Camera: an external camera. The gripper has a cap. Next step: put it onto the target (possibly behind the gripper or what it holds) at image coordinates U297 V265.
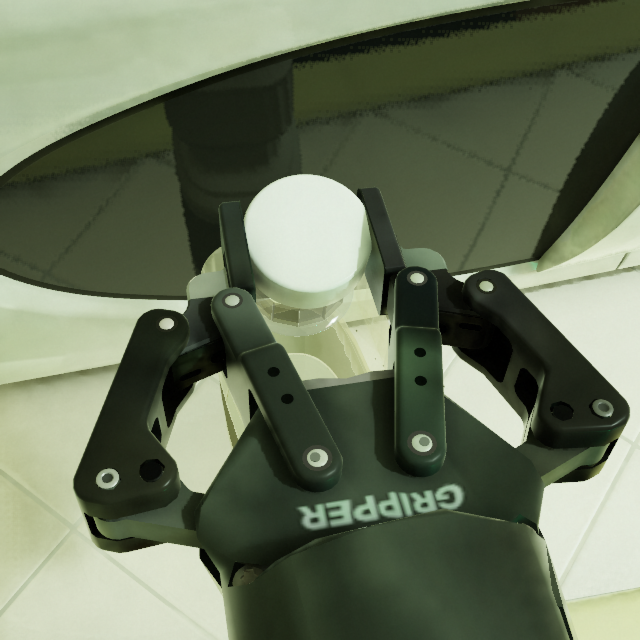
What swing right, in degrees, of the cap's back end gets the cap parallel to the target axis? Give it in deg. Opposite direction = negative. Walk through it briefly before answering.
Bottom at (304, 249)
10 mm back along its center line: (307, 236)
If it were straight, that would be at (306, 231)
The difference has a component of 1.5 px right
At about 3.25 px/mm, that's 1.5 / 3.25 = 0.5 mm
Its back end leans asin(0.5 / 10) = 3° that way, so its bottom points left
Final answer: -3
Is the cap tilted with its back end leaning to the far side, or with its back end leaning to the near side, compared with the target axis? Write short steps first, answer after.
If it were straight, the cap would be seen about 34° from end-on
It's seen about 26° from end-on
Its back end leans 34 - 26 = 8° to the near side, so its bottom points to the far side
Final answer: Near side
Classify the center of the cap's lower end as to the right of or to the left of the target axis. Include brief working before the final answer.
Bottom at (304, 249), target at (297, 265)
Gap along the axis ≈ 8.6 mm
Pushed straight on, it lands at (303, 264)
Its miss has a component of 6.4 px right
Scale that way ≈ 3.06 px/mm
Offset = 6.4 / 3.06 = 2.1 mm
Final answer: Right
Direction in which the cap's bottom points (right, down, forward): [-0.10, 0.35, 0.93]
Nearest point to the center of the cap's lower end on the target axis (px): (298, 250)
